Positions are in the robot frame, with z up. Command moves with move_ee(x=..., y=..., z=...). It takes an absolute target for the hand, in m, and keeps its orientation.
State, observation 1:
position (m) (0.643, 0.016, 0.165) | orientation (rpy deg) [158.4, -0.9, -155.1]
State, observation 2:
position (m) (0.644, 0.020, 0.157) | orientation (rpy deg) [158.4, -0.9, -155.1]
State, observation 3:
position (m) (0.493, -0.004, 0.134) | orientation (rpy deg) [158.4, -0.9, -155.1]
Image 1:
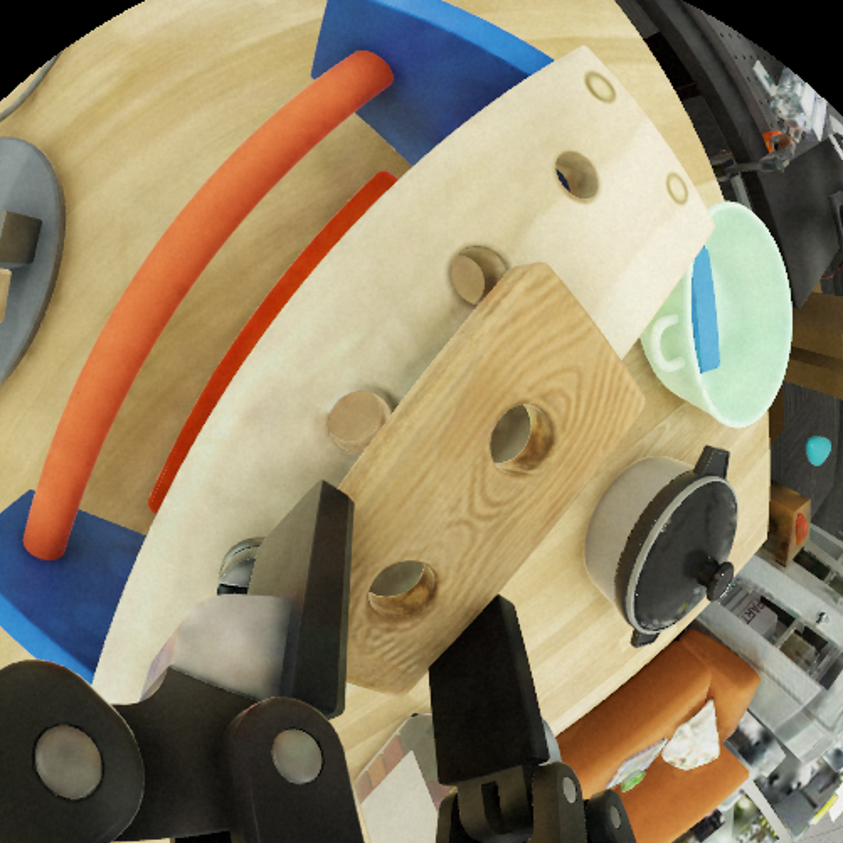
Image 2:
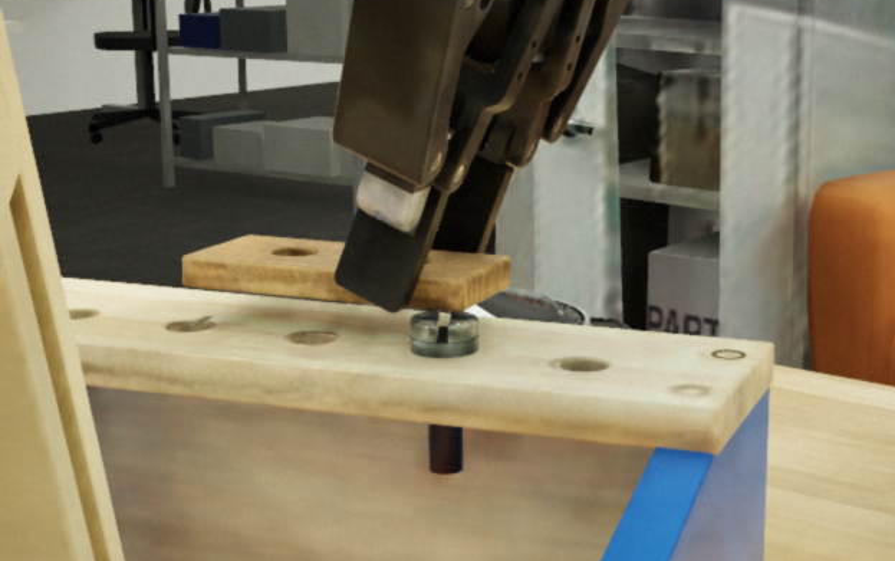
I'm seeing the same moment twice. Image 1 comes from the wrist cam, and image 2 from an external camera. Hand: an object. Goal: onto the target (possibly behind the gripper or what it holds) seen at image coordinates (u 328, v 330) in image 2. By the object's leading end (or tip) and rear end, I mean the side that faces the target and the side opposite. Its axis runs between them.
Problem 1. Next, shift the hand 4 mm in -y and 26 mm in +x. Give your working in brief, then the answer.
Now at (0.493, -0.004, 0.134)
Move by (0.026, -0.004, 0.000)
x: 0.493 + 0.026 = 0.519
y: -0.004 - 0.004 = -0.008
z: 0.134 + 0.000 = 0.134
So: move_ee(x=0.519, y=-0.008, z=0.134)
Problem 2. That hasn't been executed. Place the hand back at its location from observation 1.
move_ee(x=0.643, y=0.016, z=0.165)
